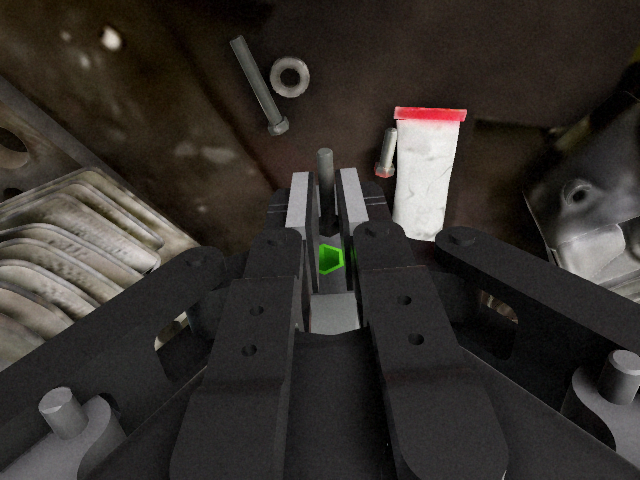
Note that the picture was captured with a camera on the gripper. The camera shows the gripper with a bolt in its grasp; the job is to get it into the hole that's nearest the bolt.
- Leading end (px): (329, 230)
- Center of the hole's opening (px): (324, 258)
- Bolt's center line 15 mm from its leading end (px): (326, 193)
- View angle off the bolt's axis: 54°
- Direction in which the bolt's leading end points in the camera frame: [0.07, 0.79, 0.61]
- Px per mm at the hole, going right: 2.6
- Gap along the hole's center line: 17.8 mm
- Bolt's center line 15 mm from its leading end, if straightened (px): (327, 196)
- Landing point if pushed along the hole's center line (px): (331, 265)

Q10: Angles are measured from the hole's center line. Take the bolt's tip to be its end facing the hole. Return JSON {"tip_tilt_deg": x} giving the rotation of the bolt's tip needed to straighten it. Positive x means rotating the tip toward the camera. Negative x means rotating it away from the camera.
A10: {"tip_tilt_deg": -6}

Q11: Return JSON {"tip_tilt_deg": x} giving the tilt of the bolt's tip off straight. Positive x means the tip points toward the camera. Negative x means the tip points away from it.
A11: {"tip_tilt_deg": 6}

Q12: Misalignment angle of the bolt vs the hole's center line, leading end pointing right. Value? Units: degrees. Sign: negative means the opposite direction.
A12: 1

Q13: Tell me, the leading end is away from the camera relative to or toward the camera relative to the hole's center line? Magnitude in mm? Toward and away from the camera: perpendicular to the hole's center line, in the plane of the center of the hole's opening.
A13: Toward, 3.9 mm
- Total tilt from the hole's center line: 6°
